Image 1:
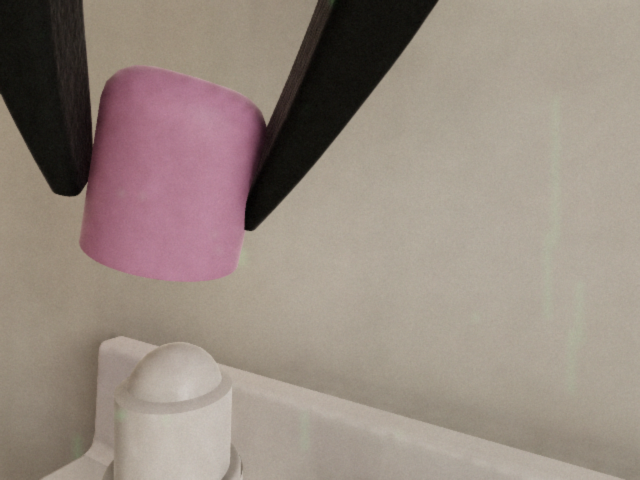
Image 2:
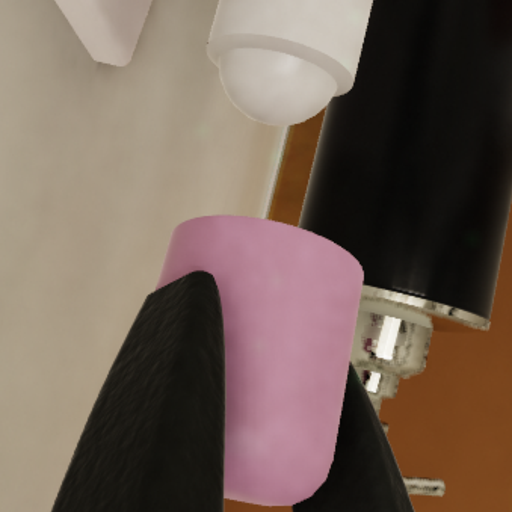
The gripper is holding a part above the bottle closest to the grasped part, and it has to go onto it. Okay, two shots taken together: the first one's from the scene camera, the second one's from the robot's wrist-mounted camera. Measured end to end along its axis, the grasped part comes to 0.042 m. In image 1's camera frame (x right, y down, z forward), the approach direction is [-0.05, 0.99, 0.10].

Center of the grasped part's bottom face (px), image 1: (164, 251)
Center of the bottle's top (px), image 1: (176, 345)
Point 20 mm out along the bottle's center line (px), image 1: (177, 272)
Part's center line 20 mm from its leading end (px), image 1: (178, 172)
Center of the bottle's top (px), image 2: (265, 121)
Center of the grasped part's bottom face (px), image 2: (266, 258)
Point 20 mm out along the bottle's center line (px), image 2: (241, 218)
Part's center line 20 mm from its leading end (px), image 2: (242, 363)
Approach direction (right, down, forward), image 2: [0.24, -0.95, 0.18]
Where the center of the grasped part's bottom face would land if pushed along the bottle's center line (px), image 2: (298, 125)
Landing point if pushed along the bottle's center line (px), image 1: (162, 355)
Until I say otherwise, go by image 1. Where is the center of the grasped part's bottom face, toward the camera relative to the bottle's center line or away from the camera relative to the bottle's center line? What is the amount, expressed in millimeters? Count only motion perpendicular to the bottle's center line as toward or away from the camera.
6.2 mm toward
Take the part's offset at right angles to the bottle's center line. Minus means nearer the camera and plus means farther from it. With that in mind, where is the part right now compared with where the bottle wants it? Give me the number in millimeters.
-6.2 mm
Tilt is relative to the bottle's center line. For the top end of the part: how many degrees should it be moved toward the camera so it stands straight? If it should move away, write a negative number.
-12°
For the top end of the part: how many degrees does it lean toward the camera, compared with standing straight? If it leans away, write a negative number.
+12°
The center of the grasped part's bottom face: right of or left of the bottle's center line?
Left
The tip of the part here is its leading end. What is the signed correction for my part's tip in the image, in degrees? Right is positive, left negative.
9°
